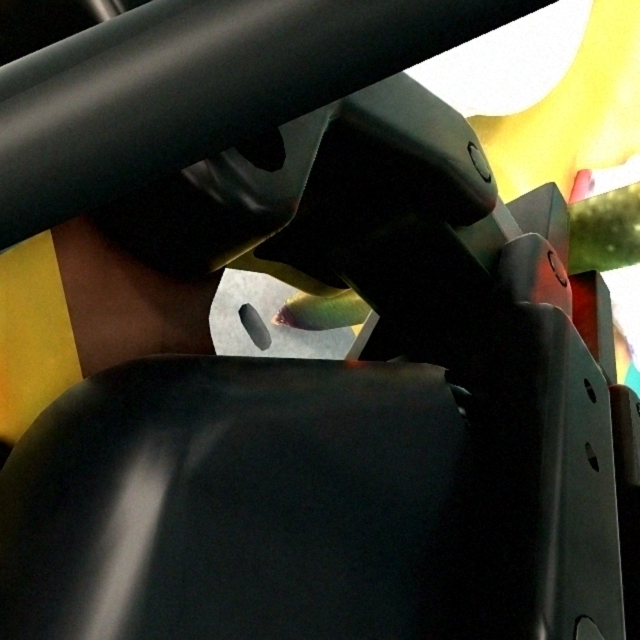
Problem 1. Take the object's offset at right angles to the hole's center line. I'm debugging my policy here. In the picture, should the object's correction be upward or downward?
Downward
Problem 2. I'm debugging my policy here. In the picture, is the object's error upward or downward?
Upward
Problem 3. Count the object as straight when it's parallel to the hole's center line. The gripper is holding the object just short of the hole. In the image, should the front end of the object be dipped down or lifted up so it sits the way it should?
up
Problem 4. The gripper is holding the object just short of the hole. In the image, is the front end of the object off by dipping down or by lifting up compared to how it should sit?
down
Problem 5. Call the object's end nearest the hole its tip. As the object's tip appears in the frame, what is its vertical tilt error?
Tip tilted down
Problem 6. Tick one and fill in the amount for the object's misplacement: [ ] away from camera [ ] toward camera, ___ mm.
Away from camera, 3.1 mm
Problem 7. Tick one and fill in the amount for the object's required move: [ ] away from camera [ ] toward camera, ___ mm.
Toward camera, 3.1 mm
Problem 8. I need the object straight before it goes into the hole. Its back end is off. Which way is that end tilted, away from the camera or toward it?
Toward the camera.
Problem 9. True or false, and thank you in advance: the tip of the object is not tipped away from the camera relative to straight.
False
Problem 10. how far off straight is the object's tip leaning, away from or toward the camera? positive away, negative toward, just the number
+4°
